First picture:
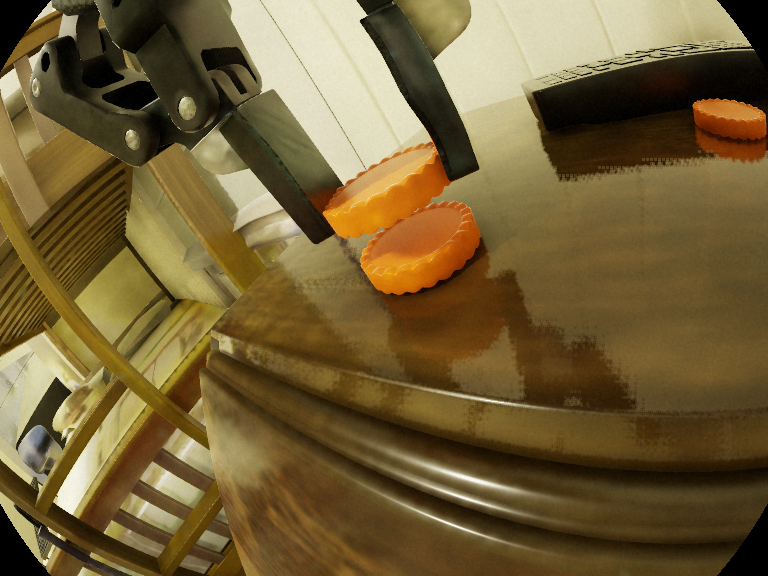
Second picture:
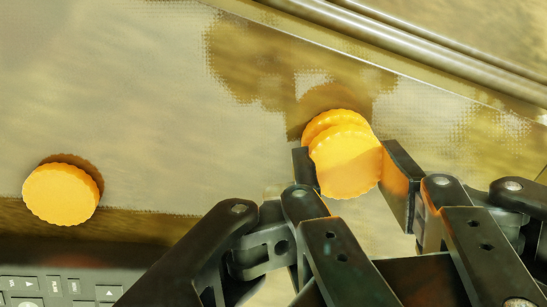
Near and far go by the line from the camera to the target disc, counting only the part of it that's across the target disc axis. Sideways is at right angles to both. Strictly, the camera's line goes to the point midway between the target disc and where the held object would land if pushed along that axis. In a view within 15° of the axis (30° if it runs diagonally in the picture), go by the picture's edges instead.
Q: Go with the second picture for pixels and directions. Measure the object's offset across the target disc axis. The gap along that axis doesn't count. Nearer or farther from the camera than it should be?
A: nearer

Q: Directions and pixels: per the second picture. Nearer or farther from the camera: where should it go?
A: farther

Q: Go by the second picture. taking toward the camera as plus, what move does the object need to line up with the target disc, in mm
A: -1.7 mm
